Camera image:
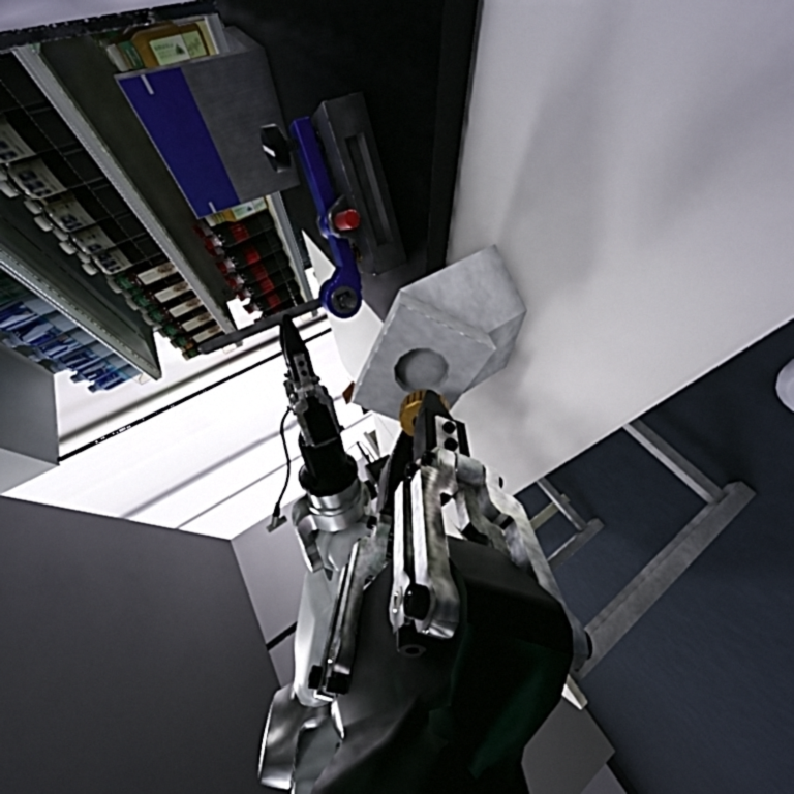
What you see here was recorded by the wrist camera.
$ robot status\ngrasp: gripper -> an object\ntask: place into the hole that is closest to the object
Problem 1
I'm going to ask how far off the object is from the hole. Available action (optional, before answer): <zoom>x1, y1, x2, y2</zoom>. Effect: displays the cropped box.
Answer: <zoom>350, 310, 480, 440</zoom>
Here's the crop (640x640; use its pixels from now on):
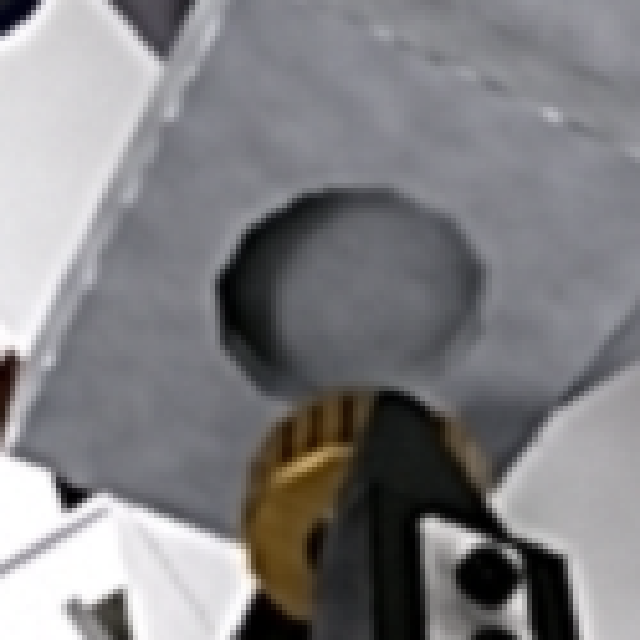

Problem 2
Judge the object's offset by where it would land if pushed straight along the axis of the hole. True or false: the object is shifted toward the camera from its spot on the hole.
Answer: False

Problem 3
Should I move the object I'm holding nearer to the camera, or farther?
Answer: I should move it nearer.

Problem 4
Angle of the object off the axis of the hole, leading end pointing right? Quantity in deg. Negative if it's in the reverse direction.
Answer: 3

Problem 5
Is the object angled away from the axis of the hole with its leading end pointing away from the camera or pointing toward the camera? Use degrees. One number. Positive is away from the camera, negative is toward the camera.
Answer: 1
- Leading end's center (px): [367, 486]
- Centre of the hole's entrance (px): [351, 308]
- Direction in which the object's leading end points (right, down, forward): [0.08, -0.58, 0.81]
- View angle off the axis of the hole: 32°
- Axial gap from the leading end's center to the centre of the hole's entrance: 18 mm
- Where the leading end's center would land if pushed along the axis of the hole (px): [359, 399]
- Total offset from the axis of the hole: 14 mm
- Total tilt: 4°
